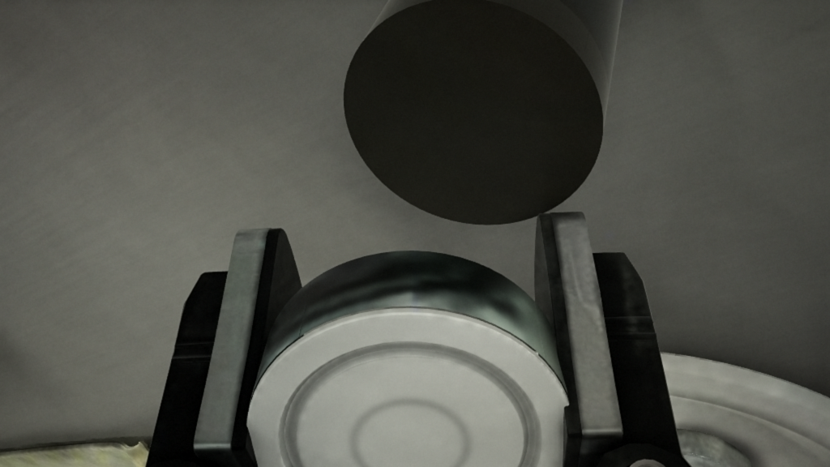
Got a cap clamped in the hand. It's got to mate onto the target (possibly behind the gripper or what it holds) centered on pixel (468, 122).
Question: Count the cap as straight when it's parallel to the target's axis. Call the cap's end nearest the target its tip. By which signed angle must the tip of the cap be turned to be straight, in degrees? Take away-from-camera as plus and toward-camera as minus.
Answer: -14°
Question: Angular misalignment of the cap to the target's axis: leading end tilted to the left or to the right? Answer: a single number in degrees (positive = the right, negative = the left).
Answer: -10
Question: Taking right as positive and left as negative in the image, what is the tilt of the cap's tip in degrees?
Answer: -10°
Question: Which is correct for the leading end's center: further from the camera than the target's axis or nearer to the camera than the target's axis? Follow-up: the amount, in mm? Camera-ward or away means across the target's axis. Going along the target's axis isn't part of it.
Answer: 18.0 mm further
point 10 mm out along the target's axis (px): (454, 160)
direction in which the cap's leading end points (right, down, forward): [0.02, -0.51, 0.86]
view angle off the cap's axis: 40°
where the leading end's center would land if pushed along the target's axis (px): (465, 216)
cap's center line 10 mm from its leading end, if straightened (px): (392, 436)
